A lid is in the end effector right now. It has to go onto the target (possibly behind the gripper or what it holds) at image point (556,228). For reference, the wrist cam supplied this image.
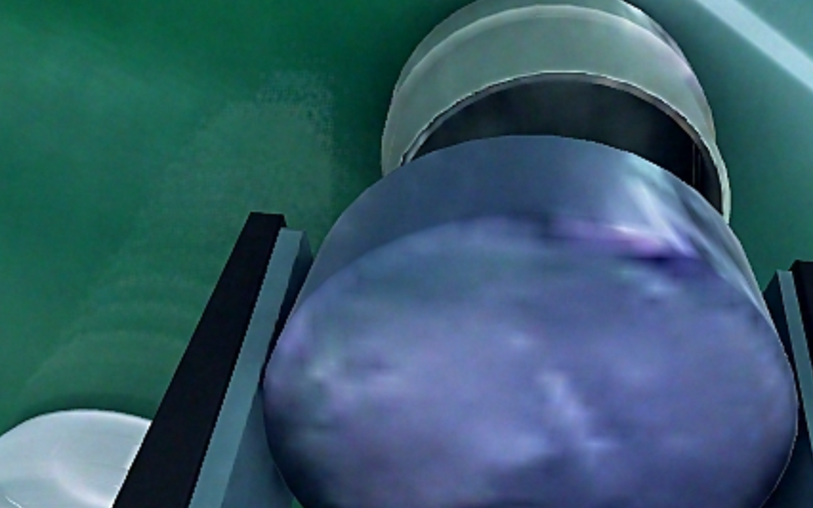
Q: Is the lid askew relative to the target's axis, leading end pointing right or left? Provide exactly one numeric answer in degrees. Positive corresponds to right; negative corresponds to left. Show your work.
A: Leading end at (531, 338)
20 mm back along its center line: (529, 451)
If it were straight, that would be at (538, 459)
The difference has a component of 8.5 px left
At about 8.55 px/mm, that's 8.5 / 8.55 = 1.0 mm
Its tail end leans asin(1.0 / 20) = 3° that way, so its leading end points right
Answer: 3

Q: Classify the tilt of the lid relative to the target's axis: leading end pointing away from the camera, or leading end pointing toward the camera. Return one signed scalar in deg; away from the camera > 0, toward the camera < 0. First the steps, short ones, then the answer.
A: If it were straight, the lid would be seen about 45° from end-on
It's seen about 41° from end-on
Its tail end leans 45 - 41 = 4° toward the camera, so its leading end points away from the camera
Answer: 4

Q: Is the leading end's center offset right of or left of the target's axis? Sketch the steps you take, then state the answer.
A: Leading end at (531, 338), target at (556, 228)
Gap along the axis ≈ 25.4 mm
Pushed straight on, it lands at (525, 230)
Its miss has a component of 30.3 px left
Scale that way ≈ 6.0 px/mm
Offset = 30.3 / 6.0 = 5.0 mm
Answer: Left
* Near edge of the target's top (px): (544, 63)
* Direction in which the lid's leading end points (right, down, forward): [0.01, -0.54, 0.84]
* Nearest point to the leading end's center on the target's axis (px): (568, 335)
